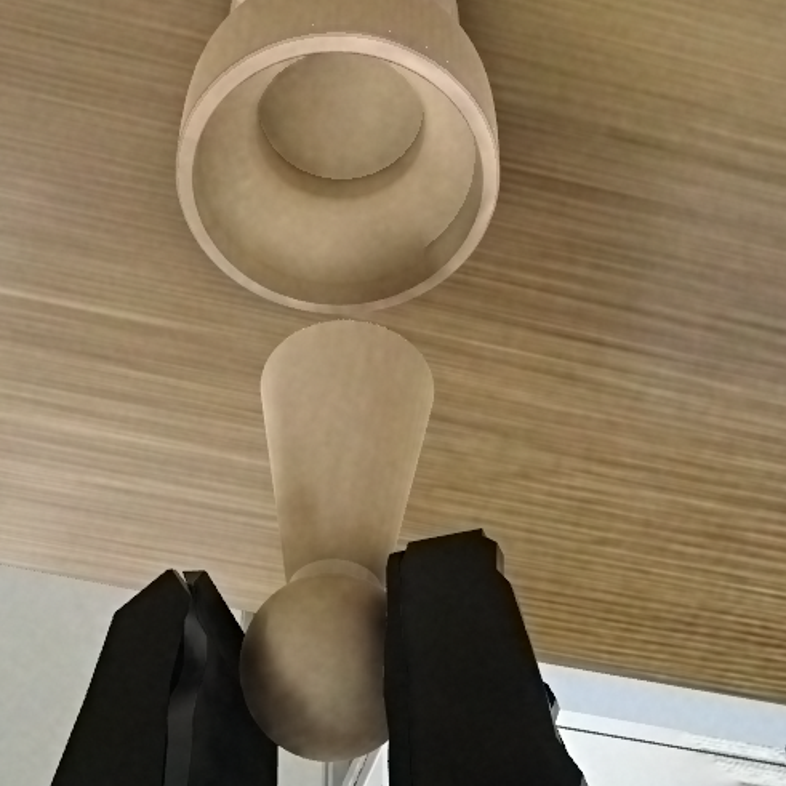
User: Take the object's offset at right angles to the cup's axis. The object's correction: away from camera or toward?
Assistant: Toward the camera.

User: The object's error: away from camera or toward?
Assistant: Away from the camera.

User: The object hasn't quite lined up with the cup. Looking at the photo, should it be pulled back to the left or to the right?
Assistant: It should be pulled back to the left.

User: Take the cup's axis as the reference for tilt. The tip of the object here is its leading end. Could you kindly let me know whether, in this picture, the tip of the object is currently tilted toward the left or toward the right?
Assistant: The tip is tilted toward the right.

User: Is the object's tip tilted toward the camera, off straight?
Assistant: No.

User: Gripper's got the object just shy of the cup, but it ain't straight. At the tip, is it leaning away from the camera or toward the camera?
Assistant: Away
